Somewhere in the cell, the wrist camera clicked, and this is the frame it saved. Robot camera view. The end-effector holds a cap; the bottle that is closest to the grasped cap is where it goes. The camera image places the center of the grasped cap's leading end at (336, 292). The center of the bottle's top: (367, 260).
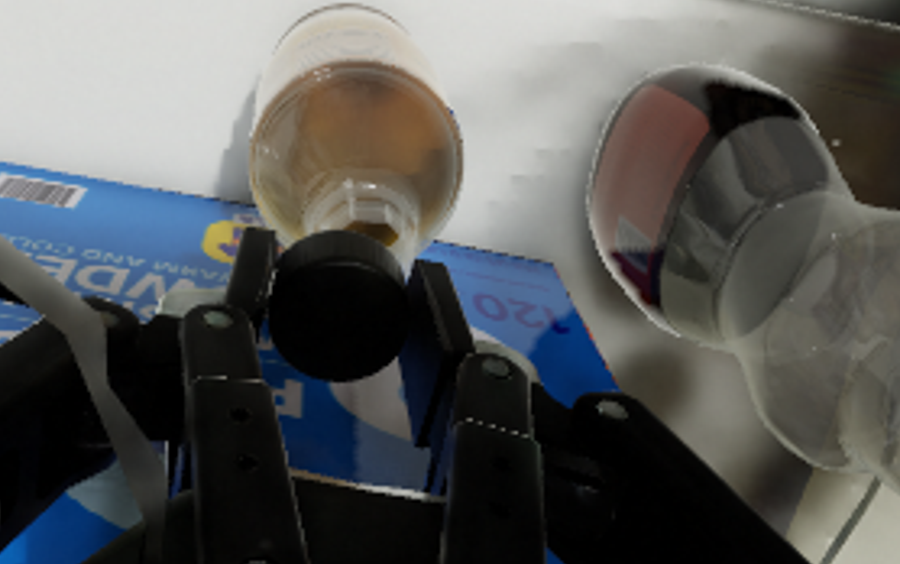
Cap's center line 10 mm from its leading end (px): (338, 315)
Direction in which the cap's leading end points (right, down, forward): [0.04, -0.33, 0.94]
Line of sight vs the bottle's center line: 26.0°
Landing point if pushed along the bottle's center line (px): (334, 242)
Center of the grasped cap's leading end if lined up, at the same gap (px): (372, 312)
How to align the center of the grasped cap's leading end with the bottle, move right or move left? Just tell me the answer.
Right
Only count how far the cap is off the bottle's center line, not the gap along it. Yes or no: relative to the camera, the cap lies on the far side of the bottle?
No
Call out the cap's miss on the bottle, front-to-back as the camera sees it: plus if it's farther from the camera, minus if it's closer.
-5.3 mm
